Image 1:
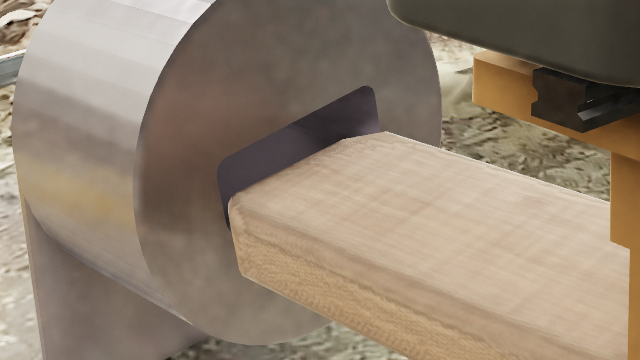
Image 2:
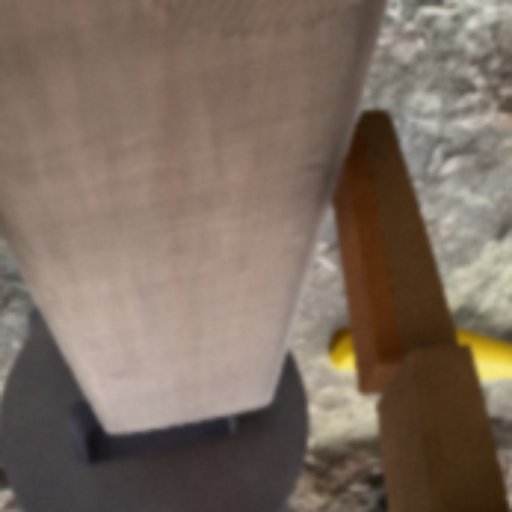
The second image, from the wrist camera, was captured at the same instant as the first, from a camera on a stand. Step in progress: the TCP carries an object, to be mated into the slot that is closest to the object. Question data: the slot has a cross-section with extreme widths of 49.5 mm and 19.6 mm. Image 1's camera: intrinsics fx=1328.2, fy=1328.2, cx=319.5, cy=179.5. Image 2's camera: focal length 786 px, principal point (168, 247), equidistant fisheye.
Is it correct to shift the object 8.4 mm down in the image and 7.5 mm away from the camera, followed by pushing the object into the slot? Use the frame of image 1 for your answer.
No. That move goes the wrong way. Move the object 8.4 mm up in the image and 7.5 mm away from the camera. Then push it straight in.
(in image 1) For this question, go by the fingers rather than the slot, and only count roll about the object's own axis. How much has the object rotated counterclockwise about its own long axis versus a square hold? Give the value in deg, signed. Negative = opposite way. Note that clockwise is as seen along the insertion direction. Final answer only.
+8
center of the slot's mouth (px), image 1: (303, 157)
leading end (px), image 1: (295, 193)
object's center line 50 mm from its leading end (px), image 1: (450, 253)
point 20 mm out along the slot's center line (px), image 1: (359, 178)
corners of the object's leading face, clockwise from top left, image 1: (221, 199), (353, 132), (363, 188), (234, 257)
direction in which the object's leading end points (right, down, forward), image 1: [-0.63, -0.23, 0.74]
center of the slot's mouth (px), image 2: (151, 419)
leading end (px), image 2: (185, 398)
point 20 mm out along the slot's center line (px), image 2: (145, 401)
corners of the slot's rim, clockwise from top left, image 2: (65, 403), (225, 371), (239, 433), (75, 466)
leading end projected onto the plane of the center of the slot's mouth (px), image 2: (187, 407)
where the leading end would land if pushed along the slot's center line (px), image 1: (268, 182)
